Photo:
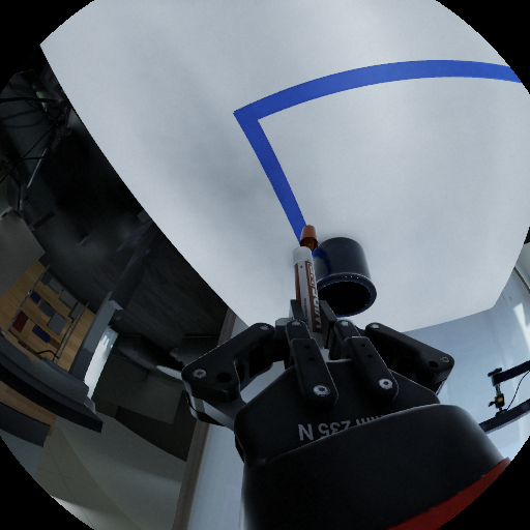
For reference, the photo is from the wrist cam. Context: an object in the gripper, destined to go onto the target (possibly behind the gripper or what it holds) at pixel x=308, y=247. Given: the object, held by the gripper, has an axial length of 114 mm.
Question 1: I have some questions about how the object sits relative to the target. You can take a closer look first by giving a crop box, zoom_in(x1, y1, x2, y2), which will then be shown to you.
zoom_in(250, 200, 360, 310)
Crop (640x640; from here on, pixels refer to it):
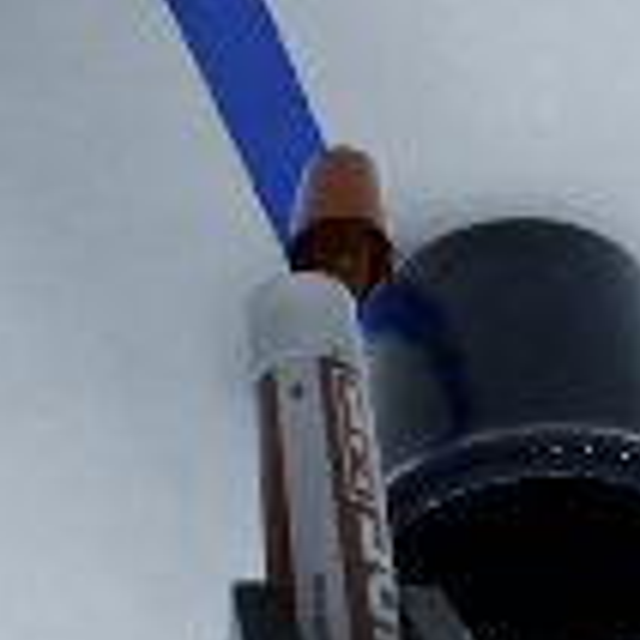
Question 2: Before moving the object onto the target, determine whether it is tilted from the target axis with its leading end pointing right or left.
left
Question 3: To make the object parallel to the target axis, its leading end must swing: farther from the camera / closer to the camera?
farther
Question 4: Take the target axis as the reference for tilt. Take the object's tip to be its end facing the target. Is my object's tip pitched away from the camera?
No.
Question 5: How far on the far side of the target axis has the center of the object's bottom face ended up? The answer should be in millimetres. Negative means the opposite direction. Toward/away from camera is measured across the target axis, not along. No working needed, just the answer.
-5
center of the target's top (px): [340, 279]
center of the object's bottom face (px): [298, 310]
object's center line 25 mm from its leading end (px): [314, 436]
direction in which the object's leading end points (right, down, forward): [0.02, -0.77, 0.64]
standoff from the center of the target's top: 13 mm
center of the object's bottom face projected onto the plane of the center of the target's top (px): [301, 256]
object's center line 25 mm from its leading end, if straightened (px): [291, 427]
